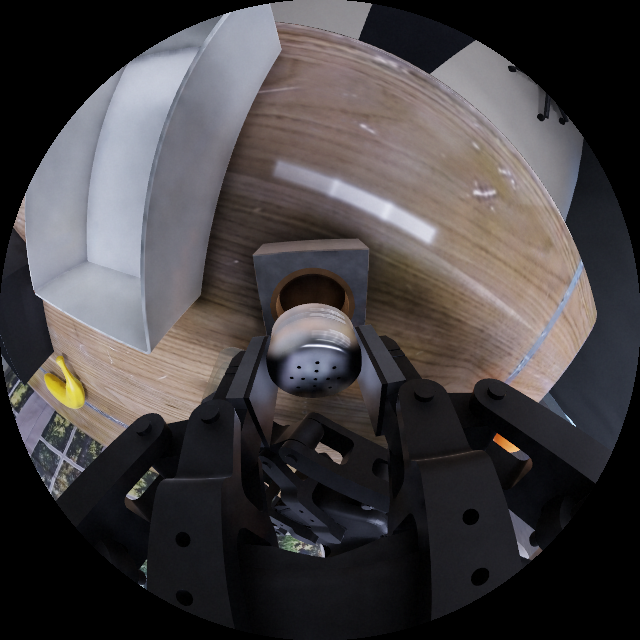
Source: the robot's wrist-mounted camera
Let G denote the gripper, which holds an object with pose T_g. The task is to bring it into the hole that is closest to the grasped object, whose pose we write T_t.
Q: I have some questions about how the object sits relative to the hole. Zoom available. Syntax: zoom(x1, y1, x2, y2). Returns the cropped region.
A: zoom(200, 220, 400, 420)
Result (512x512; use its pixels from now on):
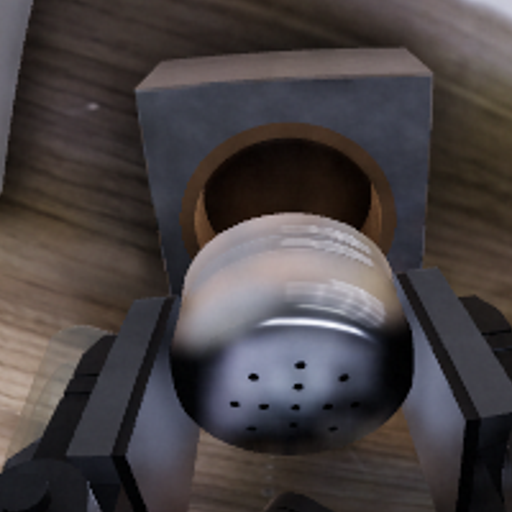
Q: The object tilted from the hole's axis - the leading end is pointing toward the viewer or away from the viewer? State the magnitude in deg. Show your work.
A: Leading end at (289, 301)
20 mm back along its center line: (295, 403)
If it were straight, that would be at (291, 391)
The difference has a component of 13.1 px away from the viewer
At about 5.33 px/mm, that's 13.1 / 5.33 = 2.5 mm
Its tail end leans asin(2.5 / 20) = 7° that way, so its leading end points toward the viewer
Answer: toward, 7°
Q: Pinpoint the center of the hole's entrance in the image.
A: (288, 226)
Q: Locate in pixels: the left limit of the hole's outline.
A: (195, 229)
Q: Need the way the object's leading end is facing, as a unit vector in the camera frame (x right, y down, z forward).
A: [-0.07, -0.62, 0.79]
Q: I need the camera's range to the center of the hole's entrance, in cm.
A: 10.7 cm
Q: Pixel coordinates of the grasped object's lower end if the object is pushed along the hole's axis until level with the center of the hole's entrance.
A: (287, 234)
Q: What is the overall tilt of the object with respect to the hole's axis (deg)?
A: 7°
